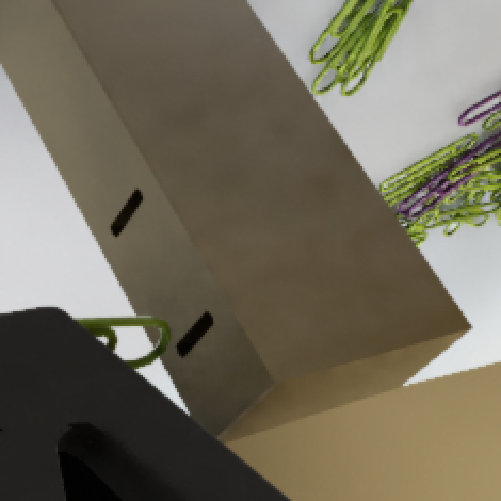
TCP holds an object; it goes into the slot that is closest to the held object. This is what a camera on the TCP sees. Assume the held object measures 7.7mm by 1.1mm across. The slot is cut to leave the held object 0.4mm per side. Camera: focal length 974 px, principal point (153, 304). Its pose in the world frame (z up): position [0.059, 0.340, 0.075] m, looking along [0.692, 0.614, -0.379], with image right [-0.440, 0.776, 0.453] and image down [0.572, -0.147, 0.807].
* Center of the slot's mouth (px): (194, 334)
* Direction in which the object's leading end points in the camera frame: [0.82, -0.02, 0.57]
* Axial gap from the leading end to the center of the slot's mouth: 4 mm
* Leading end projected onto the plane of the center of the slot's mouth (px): (195, 335)
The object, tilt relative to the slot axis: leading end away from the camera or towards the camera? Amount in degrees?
Towards, 2.6°
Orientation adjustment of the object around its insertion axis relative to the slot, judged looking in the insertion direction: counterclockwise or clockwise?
clockwise
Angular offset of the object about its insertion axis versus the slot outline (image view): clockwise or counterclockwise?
counterclockwise
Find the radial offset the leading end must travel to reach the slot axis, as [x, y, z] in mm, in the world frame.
[0.1, 0.0, -0.2]
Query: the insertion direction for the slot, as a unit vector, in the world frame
[0.00, 1.00, 0.00]
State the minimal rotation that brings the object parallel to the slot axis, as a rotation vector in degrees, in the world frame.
[-8, 0, 1]
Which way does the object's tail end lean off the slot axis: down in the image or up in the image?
Up
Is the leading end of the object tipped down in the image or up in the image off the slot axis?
Down
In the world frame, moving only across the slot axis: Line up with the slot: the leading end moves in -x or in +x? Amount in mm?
0 mm
